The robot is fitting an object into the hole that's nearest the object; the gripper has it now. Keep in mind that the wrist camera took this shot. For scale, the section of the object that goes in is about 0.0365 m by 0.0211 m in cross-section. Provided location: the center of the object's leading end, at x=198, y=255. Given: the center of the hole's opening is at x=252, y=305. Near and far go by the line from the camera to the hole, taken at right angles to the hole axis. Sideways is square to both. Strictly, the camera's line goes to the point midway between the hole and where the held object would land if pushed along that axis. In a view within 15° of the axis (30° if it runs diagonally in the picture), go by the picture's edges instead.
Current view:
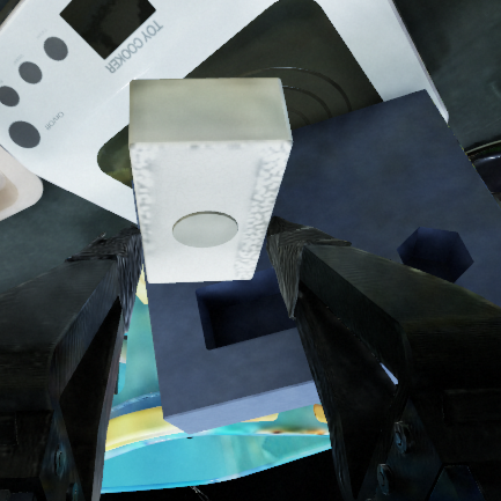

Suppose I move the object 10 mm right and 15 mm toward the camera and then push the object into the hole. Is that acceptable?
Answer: No. Swing the object's rear end 15° left and 6° away from the camera, pivoting on its leading end. Roll it 7° counterclockwise, as seen from its rear end. Then make that move, and slide it straight in.
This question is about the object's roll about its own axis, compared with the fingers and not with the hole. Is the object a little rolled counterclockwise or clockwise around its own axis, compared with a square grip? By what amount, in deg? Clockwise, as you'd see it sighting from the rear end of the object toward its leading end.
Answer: counterclockwise, 1°
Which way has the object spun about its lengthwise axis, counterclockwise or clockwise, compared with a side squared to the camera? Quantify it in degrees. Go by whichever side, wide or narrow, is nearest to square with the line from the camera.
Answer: counterclockwise, 7°
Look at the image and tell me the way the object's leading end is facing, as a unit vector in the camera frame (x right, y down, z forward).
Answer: [-0.04, 0.48, 0.88]
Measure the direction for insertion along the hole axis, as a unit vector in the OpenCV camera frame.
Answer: [0.24, 0.47, 0.85]
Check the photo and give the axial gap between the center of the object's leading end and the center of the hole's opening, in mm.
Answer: 25 mm
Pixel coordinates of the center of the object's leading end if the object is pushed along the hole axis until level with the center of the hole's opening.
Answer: x=214, y=284
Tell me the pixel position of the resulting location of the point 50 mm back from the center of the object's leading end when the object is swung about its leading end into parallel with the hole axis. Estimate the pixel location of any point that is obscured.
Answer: x=153, y=169
